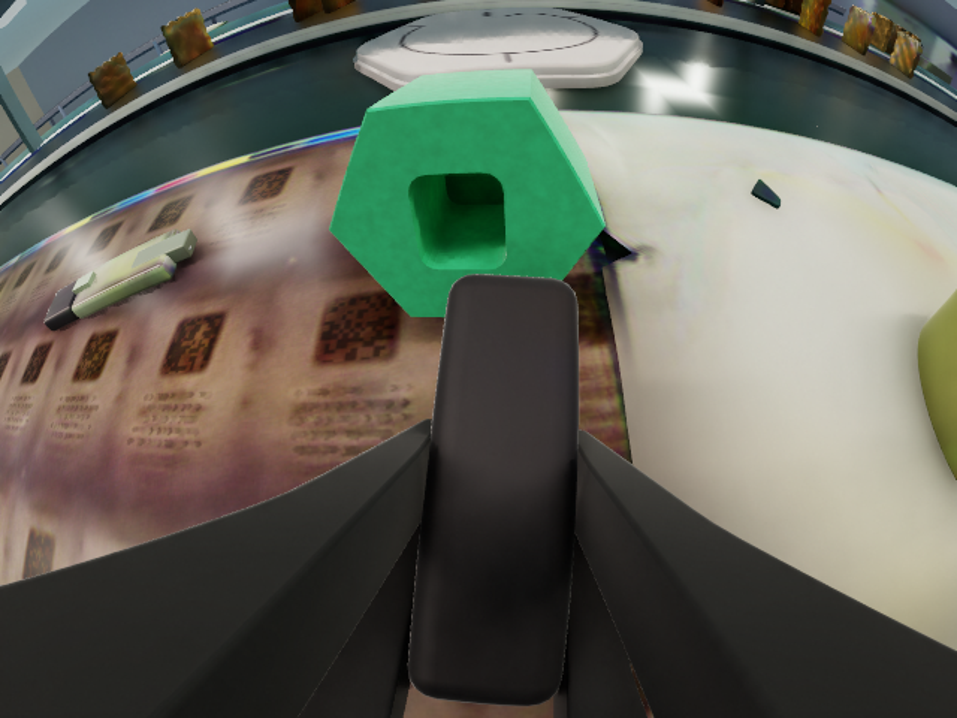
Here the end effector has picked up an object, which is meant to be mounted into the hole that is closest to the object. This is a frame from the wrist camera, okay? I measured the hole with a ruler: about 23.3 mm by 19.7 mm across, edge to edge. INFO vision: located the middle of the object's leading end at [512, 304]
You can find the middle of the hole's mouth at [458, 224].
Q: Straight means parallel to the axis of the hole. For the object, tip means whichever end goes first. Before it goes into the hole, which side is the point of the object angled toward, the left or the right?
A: It's angled toward the left.
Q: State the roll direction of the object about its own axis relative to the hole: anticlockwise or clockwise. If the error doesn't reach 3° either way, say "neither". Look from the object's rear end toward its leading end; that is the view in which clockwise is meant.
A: clockwise
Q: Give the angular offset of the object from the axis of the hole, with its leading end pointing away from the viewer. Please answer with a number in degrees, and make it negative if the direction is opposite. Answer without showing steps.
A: -20
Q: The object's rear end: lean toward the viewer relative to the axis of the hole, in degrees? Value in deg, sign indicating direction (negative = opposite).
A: -20
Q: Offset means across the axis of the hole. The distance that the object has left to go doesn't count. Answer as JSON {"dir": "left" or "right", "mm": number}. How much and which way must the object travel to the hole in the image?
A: {"dir": "left", "mm": 12.7}
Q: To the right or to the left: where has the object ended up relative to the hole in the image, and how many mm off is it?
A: To the right, 12.7 mm
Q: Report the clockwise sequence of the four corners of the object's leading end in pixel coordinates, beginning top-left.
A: [454, 265], [574, 272], [556, 335], [465, 329]
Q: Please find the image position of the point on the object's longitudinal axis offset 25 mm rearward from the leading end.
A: [502, 460]
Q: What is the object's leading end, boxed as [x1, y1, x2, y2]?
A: [454, 265, 574, 335]
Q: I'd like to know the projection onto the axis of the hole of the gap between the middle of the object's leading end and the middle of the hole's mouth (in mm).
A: 25.0
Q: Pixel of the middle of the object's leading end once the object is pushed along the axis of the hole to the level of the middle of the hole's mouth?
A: [519, 230]
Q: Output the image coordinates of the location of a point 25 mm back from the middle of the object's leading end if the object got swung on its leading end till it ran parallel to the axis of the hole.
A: [499, 435]
